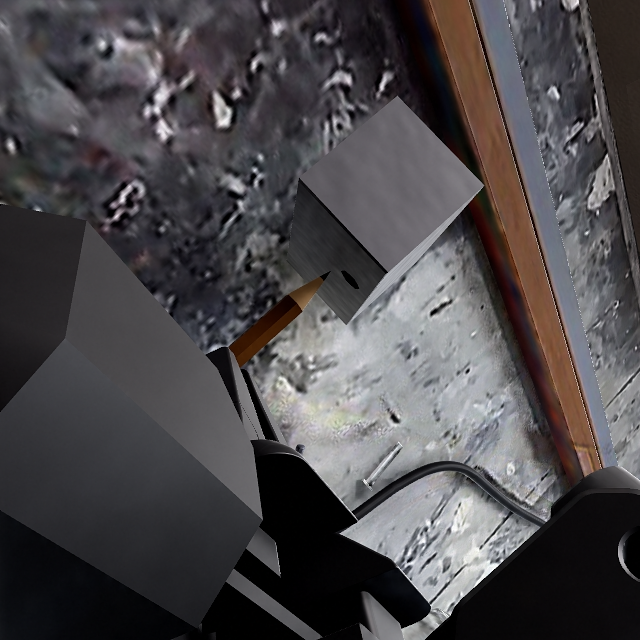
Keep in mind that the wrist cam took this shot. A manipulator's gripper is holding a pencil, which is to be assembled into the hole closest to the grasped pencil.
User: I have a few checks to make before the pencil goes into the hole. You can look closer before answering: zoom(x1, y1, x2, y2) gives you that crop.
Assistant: zoom(250, 210, 390, 350)
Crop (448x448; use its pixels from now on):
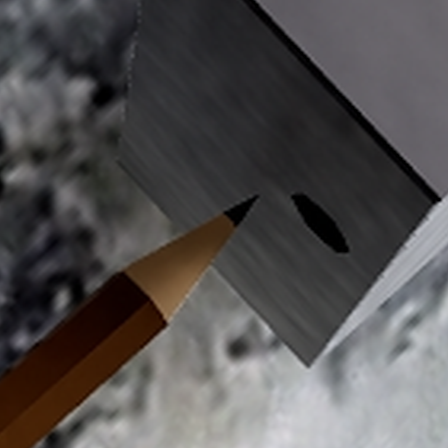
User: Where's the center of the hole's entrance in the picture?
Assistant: (320, 223)
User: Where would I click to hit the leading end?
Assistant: (260, 193)
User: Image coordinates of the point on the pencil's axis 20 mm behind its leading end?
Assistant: (102, 334)
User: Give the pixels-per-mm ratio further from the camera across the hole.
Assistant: 2.8
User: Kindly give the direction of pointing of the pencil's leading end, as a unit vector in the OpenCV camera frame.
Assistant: [0.73, -0.66, 0.19]
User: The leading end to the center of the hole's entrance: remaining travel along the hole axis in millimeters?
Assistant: 3.3 mm
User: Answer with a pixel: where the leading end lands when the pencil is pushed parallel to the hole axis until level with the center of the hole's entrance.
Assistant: (285, 171)
